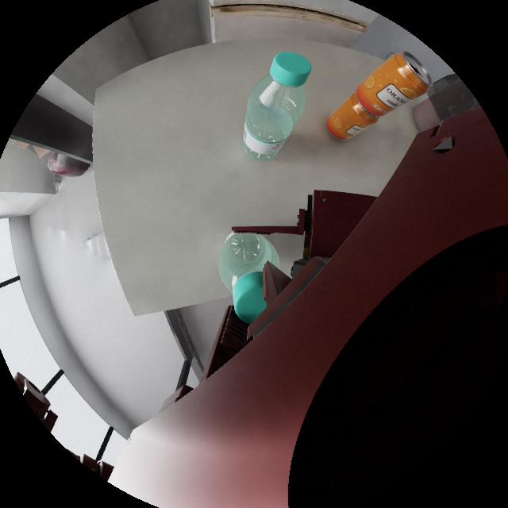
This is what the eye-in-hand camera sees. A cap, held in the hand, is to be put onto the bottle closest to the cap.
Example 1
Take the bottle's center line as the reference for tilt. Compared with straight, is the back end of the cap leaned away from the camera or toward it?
Away from the camera
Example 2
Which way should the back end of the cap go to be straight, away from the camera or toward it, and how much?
Toward the camera, 10.9 degrees.
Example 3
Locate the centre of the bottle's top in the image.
(254, 283)
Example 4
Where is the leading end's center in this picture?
(256, 292)
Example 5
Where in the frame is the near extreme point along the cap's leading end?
(250, 271)
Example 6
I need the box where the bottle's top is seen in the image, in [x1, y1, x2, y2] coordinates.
[231, 262, 276, 303]
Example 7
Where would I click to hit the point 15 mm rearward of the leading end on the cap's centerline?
(259, 305)
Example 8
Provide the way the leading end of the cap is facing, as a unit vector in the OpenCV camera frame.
[-0.12, -0.37, 0.92]
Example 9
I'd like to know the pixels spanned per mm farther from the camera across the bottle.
1.2
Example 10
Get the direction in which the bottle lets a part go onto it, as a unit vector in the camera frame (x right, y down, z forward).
[-0.10, -0.19, 0.98]
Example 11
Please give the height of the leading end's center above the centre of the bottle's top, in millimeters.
11.6 mm
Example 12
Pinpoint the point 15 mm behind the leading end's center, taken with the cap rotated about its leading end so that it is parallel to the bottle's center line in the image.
(259, 301)
